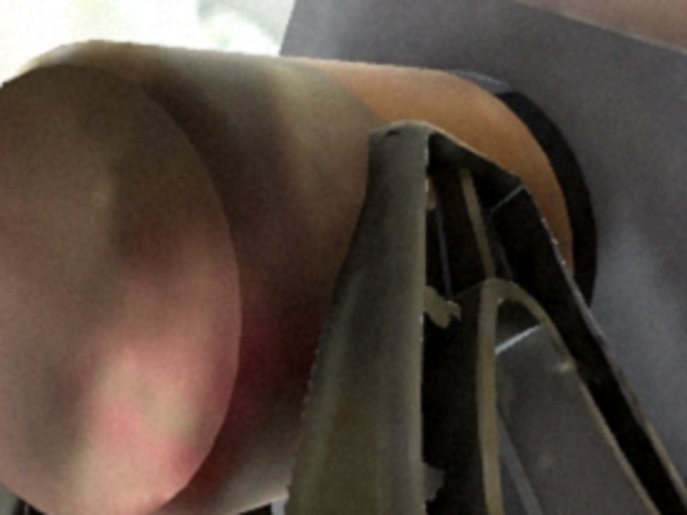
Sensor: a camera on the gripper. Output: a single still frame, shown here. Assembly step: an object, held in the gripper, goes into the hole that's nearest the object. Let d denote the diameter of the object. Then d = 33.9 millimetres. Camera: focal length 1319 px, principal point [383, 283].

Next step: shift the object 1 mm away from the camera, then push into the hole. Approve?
Not yet. That move goes the wrong way. Tilt the object's rear end 6° up in the image and 3° away from the camera, pivoting on its leading end. Shift the object 1 mm towards the camera. Then guide it straight in.
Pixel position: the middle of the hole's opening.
[428, 258]
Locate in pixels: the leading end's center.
[404, 257]
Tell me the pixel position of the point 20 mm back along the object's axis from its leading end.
[259, 274]
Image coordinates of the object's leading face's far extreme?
[260, 247]
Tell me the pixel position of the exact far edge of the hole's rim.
[288, 247]
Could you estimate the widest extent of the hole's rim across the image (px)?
378
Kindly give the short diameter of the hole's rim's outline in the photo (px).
307
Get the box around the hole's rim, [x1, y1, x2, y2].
[288, 70, 596, 446]
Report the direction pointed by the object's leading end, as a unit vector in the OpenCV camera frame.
[0.58, -0.08, 0.81]
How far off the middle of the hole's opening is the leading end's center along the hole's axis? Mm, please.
3 mm
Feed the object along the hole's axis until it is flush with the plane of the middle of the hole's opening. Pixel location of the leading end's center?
[423, 259]
